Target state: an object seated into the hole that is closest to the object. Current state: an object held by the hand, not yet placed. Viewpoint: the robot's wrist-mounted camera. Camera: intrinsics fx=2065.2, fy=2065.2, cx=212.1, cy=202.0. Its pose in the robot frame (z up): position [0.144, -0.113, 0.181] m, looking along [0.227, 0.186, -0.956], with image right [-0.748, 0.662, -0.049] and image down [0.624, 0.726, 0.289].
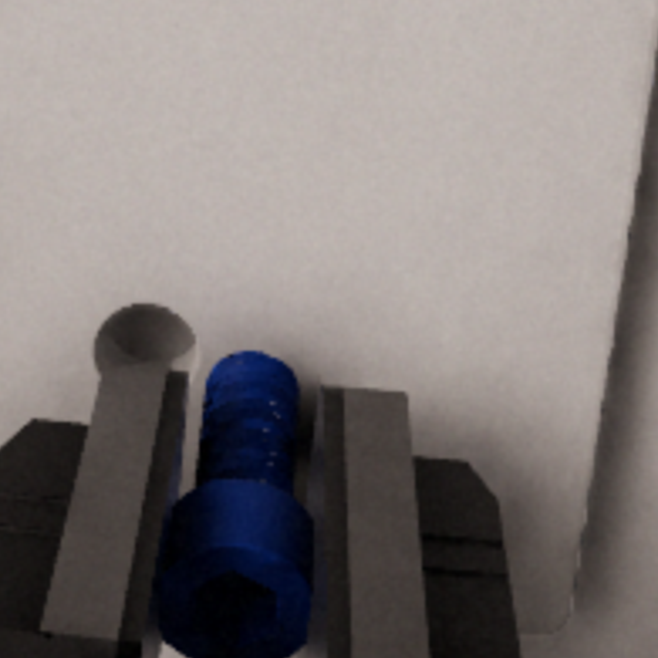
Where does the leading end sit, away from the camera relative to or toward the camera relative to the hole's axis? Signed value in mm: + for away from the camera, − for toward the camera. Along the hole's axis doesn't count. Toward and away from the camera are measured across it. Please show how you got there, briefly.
Leading end at (252, 385), hole at (146, 353)
Gap along the axis ≈ 1.5 mm
Pushed straight in, it lands at (253, 379)
Its miss has a component of 9.0 px away from the camera
Scale that way ≈ 10.81 px/mm
Offset = 9.0 / 10.81 = 0.8 mm
So: 0.8

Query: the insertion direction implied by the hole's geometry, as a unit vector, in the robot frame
[0.00, 0.00, -1.00]

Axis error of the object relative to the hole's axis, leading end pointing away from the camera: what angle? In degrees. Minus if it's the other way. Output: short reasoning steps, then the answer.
If it were straight, the object would be seen about 22° from end-on
It's seen about 36° from end-on
Its back end leans 36 - 22 = 14° away from the camera, so its leading end points toward the camera
So: -14

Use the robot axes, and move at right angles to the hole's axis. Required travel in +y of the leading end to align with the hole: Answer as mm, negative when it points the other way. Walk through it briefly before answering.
Move right ≈ -9.5 mm, along [-0.65, 0.76, 0.00]
Move away from the camera ≈ -0.8 mm, along [0.76, 0.65, 0.00]
y: -9.5 × 0.76 + -0.8 × 0.65 = -7.7 mm
So: -7.7

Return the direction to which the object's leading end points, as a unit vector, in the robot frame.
[-0.18, -0.17, -0.97]

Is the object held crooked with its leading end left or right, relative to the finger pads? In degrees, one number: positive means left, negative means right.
0
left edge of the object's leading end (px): (205, 379)
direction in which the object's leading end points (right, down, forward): [0.07, -0.52, 0.85]
